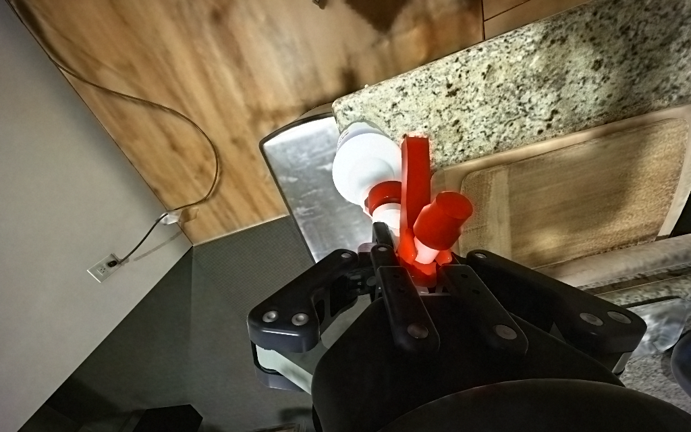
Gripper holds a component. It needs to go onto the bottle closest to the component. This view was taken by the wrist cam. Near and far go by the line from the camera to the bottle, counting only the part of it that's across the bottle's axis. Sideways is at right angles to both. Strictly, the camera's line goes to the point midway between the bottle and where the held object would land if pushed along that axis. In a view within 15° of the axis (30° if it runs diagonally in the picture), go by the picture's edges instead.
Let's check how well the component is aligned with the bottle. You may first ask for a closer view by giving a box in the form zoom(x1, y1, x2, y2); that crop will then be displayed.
zoom(300, 110, 470, 280)
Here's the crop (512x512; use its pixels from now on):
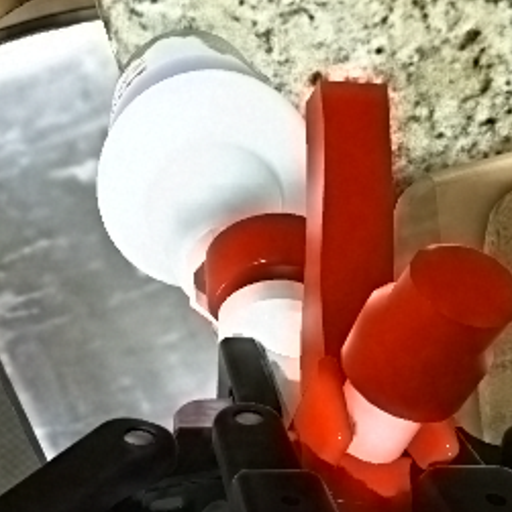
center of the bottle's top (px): (235, 284)
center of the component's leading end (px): (269, 259)
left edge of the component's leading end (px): (206, 272)
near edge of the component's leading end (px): (251, 216)
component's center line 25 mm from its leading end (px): (279, 338)
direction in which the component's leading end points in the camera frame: [0.02, -0.79, 0.61]
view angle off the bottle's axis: 26°
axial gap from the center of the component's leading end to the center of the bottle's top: 12.6 mm
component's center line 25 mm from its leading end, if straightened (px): (287, 302)
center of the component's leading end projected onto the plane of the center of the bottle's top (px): (262, 240)

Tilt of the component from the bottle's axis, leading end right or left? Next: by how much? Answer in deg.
right, 10°

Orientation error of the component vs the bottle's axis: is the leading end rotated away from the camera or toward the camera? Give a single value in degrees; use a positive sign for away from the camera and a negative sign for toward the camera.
-23

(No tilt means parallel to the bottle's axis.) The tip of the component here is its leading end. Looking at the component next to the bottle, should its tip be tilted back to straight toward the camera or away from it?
Its tip should be tilted back away from the camera.

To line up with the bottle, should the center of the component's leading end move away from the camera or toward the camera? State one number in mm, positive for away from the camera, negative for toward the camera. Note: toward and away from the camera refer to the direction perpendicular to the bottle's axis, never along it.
9.8
